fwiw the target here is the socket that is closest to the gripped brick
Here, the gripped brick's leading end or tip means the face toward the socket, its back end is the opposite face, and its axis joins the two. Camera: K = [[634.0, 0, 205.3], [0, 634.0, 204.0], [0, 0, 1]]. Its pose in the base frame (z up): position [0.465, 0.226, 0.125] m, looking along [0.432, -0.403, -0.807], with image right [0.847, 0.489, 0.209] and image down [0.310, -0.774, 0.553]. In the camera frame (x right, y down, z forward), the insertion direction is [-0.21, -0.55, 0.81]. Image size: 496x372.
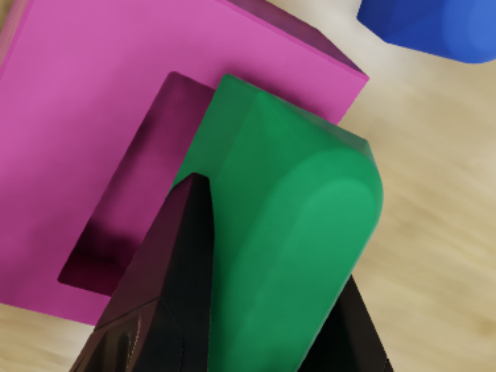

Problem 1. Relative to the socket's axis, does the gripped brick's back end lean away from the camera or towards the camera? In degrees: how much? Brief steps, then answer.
Leading end at x=220, y=215
30 mm back along its center line: x=275, y=270
If it were straight, that would be at x=253, y=296
The difference has a component of 13.4 px towards the camera
At about 3.44 px/mm, that's 13.4 / 3.44 = 3.9 mm
Its back end leans asin(3.9 / 30) = 7° that way, so its leading end points away from the camera
Answer: Towards, 7 degrees
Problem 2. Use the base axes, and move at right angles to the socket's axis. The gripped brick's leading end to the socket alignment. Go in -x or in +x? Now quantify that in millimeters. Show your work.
Move right ≈ -11.8 mm, along [0.71, 0.71, 0.00]
Move away from the camera ≈ -1.3 mm, along [0.71, -0.71, 0.00]
x: -11.8 × 0.71 + -1.3 × 0.71 = -9.3 mm
Answer: -x, 9.3 mm
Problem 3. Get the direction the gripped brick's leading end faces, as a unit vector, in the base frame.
[-0.05, -0.24, -0.97]
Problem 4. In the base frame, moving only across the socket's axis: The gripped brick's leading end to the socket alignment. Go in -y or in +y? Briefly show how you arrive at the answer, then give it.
Move right ≈ -11.8 mm, along [0.71, 0.71, 0.00]
Move away from the camera ≈ -1.3 mm, along [0.71, -0.71, 0.00]
y: -11.8 × 0.71 + -1.3 × -0.71 = -7.5 mm
Answer: -y
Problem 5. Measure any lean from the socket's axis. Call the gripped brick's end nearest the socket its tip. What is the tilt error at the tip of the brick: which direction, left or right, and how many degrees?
Left, 12°
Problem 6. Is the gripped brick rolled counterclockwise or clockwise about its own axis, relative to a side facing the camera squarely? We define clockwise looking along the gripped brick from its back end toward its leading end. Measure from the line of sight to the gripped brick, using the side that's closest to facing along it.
Counterclockwise
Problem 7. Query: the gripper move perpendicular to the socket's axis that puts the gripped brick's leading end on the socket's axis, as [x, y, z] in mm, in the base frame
[-9.3, -7.4, 0.0]
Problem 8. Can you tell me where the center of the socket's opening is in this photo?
x=168, y=205
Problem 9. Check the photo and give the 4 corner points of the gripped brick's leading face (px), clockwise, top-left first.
x=224, y=71, x=327, y=121, x=217, y=336, x=112, y=311
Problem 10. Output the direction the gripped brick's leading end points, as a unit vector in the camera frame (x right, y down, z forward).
[-0.36, -0.37, 0.86]
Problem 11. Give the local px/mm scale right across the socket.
3.9
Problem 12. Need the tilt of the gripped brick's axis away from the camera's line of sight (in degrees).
33 degrees
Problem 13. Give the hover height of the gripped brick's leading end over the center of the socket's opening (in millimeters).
9.5 mm
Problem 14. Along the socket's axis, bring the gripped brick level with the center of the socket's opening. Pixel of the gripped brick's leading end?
x=212, y=194
